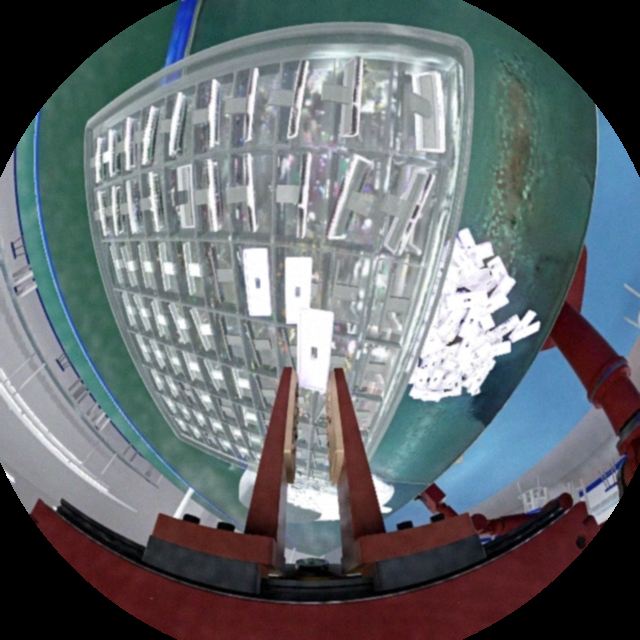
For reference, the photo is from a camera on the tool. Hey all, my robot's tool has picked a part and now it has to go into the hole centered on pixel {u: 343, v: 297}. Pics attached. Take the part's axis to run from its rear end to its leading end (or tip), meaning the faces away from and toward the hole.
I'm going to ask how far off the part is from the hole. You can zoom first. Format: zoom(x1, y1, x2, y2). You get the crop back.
zoom(210, 230, 410, 430)
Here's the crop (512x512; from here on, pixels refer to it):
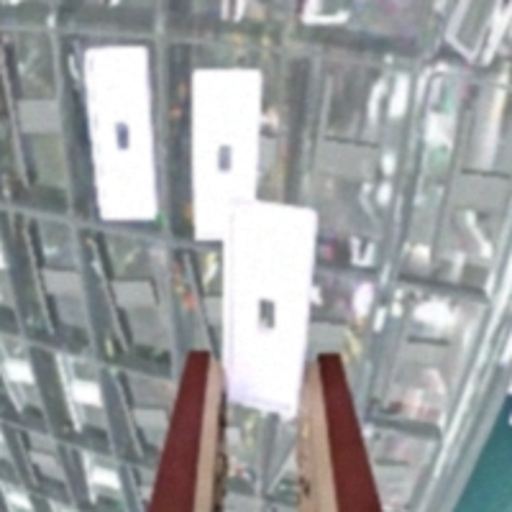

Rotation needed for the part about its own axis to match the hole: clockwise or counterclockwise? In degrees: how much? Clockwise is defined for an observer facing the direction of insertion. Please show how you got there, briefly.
Across its leading end, its midline runs from (229, 303) to (309, 318)
Matched to the hole, that would run from (229, 302) to (309, 319)
So it's rolled about 1° counterclockwise
So: Clockwise, 1 deg

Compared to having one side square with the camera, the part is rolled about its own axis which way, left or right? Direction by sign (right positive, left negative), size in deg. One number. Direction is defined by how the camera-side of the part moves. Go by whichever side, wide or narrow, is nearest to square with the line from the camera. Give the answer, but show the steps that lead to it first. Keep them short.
Across its leading end, its midline runs from (229, 303) to (309, 318)
Square to the camera, that would run from (231, 293) to (306, 327)
So it's rolled about 17° left
So: -17

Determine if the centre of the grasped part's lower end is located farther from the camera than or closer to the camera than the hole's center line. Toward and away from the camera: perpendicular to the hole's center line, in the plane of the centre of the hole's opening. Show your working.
Leading end at (268, 310), hole at (342, 174)
Gap along the axis ≈ 30.9 mm
Pushed straight in, it lands at (311, 208)
Its miss has a component of 43.8 px farther from the camera
Scale that way ≈ 4.79 px/mm
Offset = 43.8 / 4.79 = 9.1 mm
So: Farther

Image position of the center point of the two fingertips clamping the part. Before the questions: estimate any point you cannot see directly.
(262, 410)

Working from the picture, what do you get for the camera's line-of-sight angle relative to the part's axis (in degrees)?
40 deg

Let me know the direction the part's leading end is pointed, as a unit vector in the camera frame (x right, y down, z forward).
[0.25, -0.48, 0.84]

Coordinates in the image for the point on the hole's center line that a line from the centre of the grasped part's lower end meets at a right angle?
(307, 271)
